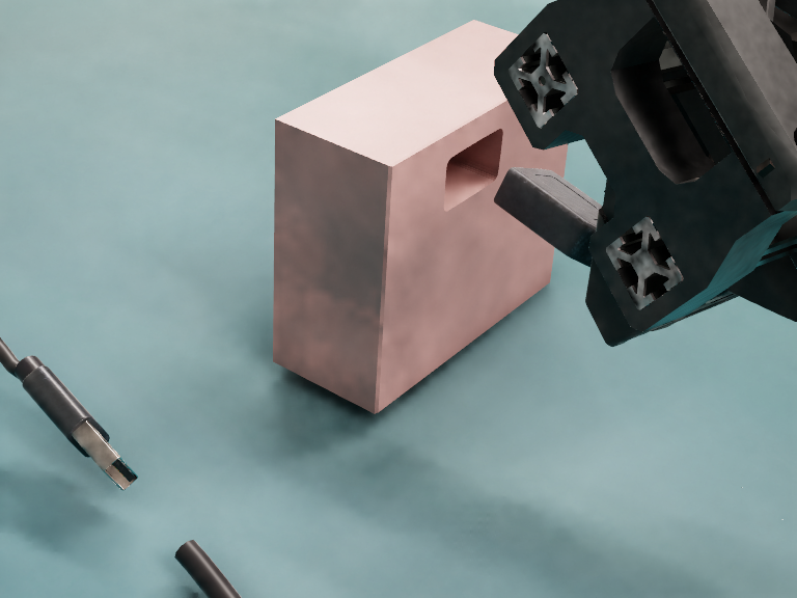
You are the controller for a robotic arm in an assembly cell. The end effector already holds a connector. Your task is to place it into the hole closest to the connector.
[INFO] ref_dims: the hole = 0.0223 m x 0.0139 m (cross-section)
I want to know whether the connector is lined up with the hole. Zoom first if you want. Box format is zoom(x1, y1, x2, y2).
zoom(350, 50, 650, 350)
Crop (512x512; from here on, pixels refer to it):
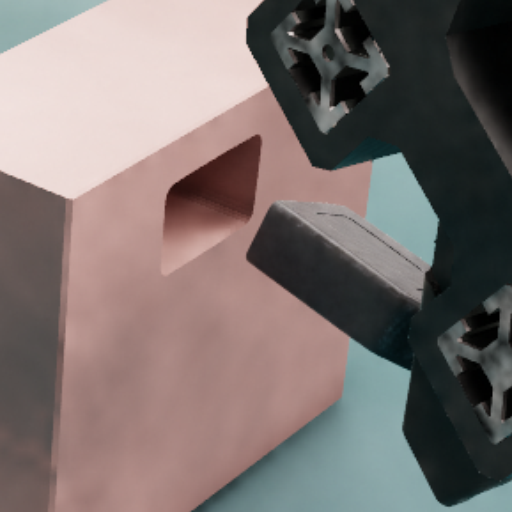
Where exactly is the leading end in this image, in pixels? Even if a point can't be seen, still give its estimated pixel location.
(293, 230)
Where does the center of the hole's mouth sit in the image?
(211, 204)
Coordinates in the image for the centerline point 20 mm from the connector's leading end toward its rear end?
(406, 312)
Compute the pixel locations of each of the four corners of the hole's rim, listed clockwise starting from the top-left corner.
(166, 187), (263, 129), (253, 220), (158, 281)
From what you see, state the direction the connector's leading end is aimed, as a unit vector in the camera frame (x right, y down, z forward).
[-0.66, -0.55, 0.51]
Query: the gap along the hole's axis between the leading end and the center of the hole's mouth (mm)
14.2 mm
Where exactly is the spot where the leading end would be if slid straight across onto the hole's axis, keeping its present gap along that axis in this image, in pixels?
(301, 240)
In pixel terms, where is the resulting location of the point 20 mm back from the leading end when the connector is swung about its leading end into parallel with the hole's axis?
(427, 284)
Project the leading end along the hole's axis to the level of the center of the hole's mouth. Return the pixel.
(203, 195)
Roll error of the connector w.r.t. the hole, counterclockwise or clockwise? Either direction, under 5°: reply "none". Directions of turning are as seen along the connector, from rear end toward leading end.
Clockwise
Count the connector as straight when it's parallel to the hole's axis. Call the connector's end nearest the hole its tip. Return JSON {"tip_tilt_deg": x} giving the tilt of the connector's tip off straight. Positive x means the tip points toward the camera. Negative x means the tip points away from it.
{"tip_tilt_deg": -4}
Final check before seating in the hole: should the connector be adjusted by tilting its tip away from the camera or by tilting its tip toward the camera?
It should be adjusted by tilting its tip 4° toward the camera.
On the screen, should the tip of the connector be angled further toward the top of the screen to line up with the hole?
No
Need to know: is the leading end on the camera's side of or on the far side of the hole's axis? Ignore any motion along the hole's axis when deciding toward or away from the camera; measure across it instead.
Camera's side
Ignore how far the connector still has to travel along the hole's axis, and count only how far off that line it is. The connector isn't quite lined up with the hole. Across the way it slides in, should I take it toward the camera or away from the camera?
away
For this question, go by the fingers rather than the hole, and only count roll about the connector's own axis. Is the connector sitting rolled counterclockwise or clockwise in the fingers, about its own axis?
Clockwise
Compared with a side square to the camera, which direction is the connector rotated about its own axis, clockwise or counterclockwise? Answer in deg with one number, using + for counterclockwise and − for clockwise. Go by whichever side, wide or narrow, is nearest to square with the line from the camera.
17
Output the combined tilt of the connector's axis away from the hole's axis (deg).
13°
